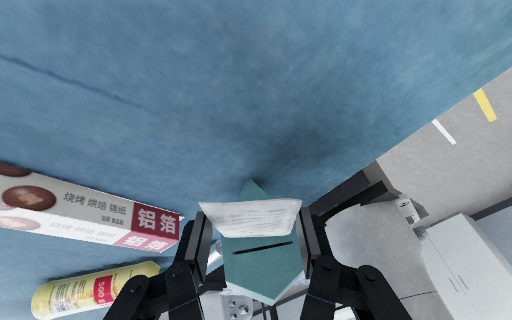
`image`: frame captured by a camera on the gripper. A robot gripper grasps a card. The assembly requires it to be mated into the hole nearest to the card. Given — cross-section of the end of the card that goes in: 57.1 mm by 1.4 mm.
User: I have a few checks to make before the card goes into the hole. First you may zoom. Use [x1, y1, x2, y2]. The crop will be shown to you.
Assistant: [120, 100, 340, 320]
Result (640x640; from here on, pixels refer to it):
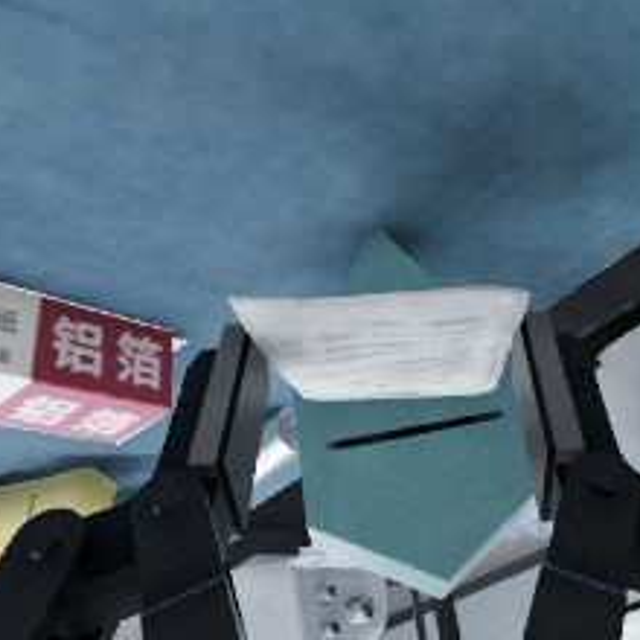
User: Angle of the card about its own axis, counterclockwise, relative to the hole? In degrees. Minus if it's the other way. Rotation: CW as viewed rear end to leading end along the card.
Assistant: -9.3
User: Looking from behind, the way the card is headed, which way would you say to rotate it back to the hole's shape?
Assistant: Counterclockwise.
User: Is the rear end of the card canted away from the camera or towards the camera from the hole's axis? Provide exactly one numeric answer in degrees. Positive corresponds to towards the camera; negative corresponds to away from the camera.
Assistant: 12.2
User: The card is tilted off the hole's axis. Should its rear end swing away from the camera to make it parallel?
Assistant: yes
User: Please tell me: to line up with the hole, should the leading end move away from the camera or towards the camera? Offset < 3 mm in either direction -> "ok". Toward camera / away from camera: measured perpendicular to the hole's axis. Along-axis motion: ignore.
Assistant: away
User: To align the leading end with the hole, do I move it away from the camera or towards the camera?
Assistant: away
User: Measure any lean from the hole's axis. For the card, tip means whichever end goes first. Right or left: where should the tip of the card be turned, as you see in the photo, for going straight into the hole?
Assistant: left
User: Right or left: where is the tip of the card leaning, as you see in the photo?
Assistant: right
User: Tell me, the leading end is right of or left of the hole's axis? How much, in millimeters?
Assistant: left, 6 mm
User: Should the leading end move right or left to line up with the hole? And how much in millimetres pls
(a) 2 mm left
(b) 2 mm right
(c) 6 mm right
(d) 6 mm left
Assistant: c
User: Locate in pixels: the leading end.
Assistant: [399, 396]
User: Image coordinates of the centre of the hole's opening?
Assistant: [416, 430]
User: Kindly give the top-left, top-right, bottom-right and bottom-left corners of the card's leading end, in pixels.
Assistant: [320, 397], [477, 391], [477, 394], [320, 401]
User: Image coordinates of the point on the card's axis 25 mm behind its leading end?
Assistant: [395, 378]
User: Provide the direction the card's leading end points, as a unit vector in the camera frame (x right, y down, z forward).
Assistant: [0.05, 0.46, 0.89]
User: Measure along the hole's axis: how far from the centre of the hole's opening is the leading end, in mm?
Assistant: Hard to tell at this size: roughly 30 to 59 mm. A closer look would settle it.
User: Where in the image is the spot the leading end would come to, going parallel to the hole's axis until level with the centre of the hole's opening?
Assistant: [397, 451]
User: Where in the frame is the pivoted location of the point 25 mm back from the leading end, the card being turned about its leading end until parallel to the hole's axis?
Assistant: [399, 360]
